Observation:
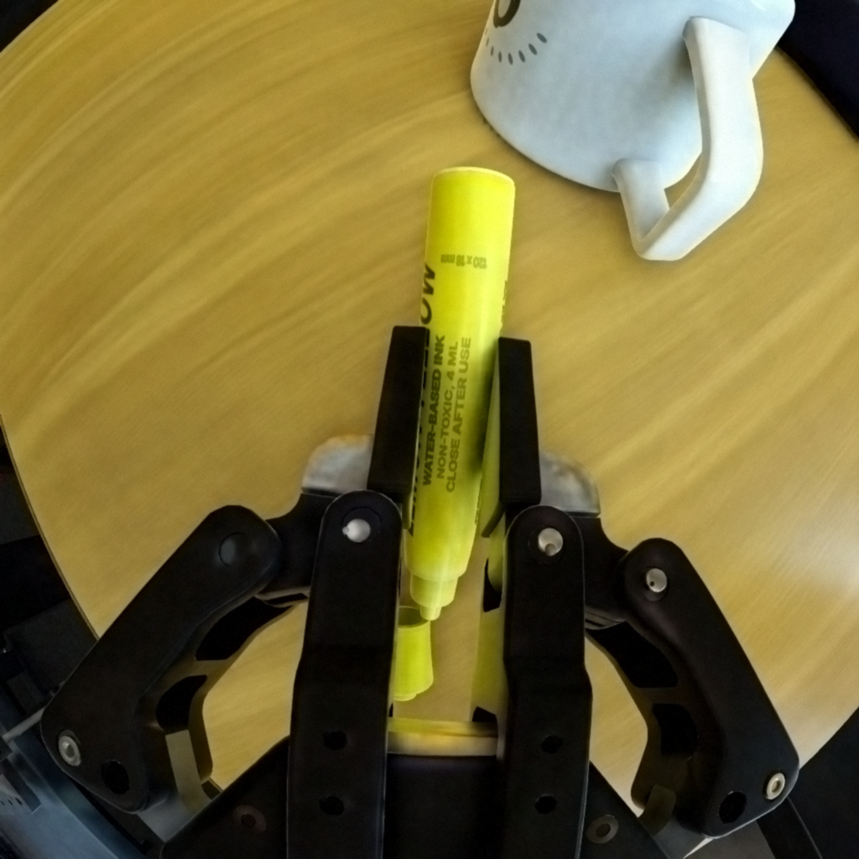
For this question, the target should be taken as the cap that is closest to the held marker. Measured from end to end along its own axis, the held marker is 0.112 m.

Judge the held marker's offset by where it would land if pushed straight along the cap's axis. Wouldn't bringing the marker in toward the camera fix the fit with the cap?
No
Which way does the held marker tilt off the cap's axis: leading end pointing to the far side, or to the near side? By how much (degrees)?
15 degrees to the far side
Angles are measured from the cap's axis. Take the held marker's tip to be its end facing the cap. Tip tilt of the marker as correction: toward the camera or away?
As correction, the tip should be tilted 15° toward the camera.
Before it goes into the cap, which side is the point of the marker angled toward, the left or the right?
It's angled toward the left.
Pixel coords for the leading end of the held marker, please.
[429, 619]
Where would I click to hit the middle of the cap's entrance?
[402, 616]
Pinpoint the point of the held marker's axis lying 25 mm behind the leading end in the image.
[437, 544]
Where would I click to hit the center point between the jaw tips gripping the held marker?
[456, 361]
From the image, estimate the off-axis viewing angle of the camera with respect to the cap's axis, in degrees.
66
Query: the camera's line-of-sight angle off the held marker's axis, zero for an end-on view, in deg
50
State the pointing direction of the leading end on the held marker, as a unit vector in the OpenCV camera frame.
[-0.09, 0.96, 0.26]
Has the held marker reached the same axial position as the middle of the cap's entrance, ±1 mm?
yes
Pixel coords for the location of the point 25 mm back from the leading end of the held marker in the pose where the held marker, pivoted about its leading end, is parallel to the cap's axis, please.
[431, 534]
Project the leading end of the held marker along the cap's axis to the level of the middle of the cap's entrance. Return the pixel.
[429, 621]
